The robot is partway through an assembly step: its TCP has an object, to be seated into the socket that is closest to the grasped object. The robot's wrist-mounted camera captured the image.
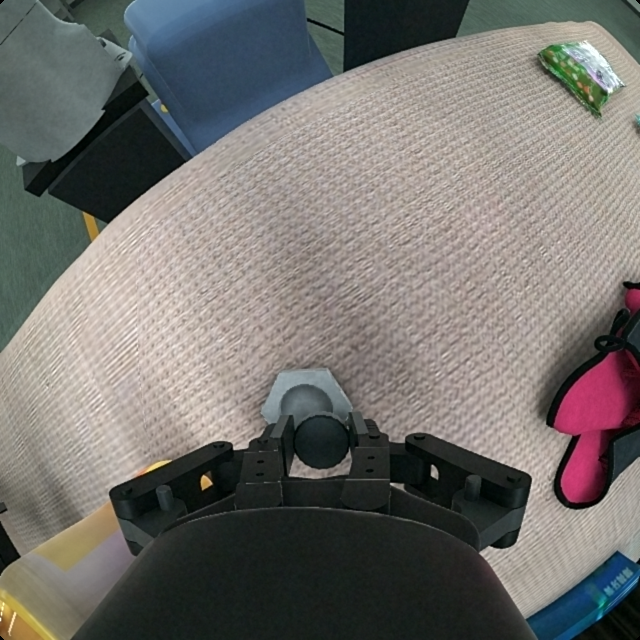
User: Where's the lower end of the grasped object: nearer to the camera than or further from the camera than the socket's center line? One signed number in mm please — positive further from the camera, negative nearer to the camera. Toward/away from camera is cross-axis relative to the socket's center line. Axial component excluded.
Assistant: 8.9

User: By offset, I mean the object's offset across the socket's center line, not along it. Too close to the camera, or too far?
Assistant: Too far.

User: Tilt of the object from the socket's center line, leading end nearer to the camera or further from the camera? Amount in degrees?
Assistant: 6.9 deg further

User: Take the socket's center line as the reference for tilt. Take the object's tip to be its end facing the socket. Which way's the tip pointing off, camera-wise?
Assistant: Away from the camera.
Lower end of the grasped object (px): (322, 437)
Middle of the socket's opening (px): (305, 411)
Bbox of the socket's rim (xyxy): [278, 384, 333, 437]
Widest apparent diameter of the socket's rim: 56 px
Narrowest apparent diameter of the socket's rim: 53 px
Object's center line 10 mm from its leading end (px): (321, 441)
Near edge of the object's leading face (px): (328, 411)
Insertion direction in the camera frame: [0.04, 0.05, 1.00]
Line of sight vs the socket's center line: 15.0 deg
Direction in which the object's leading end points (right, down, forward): [0.03, 0.17, 0.99]
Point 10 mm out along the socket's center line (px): (304, 415)

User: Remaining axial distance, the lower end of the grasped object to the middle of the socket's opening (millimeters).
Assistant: Hard to tell when looking along the axis: probably 0 to 20 mm. A side view would help.
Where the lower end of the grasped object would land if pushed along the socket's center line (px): (323, 429)
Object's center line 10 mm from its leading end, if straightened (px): (321, 443)
